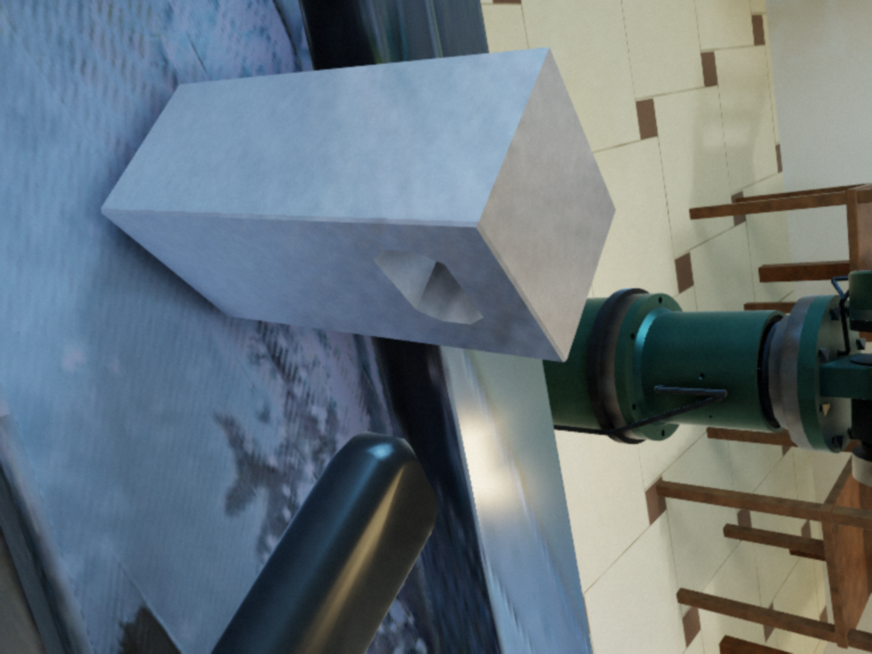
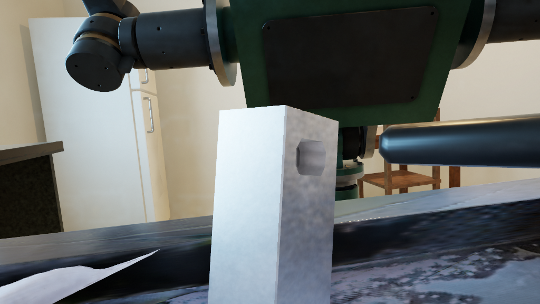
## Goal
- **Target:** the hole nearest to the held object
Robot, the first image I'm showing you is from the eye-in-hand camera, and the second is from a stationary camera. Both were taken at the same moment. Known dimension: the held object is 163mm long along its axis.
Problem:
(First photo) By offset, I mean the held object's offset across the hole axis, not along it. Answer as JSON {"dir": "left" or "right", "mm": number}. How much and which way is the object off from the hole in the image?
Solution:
{"dir": "right", "mm": 5.6}
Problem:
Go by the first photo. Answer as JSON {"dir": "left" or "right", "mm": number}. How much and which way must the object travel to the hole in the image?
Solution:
{"dir": "left", "mm": 5.6}
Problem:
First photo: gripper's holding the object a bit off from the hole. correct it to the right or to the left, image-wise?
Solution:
to the left
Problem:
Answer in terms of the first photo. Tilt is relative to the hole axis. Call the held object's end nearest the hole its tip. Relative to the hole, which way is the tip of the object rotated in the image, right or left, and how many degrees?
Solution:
Right, 8.8 degrees
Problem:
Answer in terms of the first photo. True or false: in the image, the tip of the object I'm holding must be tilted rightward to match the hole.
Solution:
False
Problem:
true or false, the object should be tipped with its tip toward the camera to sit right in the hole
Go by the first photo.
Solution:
true
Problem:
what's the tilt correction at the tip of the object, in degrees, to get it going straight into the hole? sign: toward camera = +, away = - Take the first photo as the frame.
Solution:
+13.7°
